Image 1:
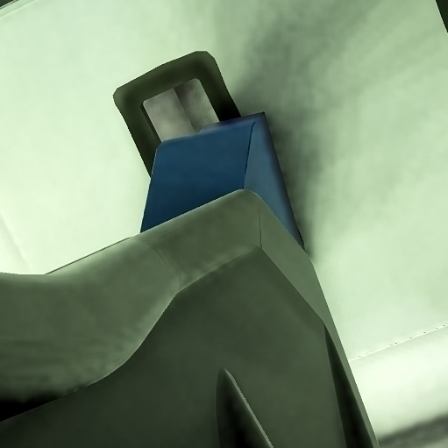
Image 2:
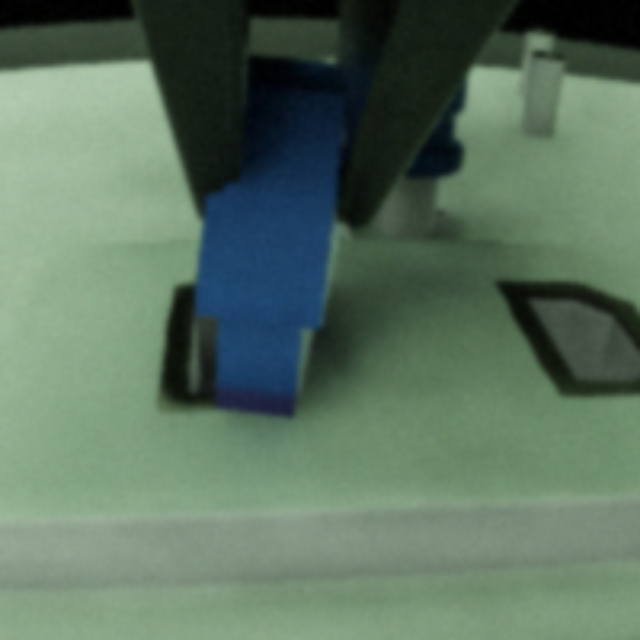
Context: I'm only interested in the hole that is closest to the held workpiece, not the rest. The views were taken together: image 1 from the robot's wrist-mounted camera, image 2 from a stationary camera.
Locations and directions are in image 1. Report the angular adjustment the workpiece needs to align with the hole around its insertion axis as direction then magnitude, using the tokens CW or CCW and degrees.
CCW 11

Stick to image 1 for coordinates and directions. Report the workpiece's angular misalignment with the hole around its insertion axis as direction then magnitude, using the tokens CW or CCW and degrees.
CW 11

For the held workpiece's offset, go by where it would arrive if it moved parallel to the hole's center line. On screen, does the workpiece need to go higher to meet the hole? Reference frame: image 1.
Yes

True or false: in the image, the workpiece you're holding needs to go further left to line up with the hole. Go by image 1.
True

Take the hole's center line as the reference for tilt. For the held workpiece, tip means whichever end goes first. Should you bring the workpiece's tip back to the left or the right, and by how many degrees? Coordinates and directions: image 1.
The right, 4°

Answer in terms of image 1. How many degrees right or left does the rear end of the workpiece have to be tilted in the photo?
4° left.
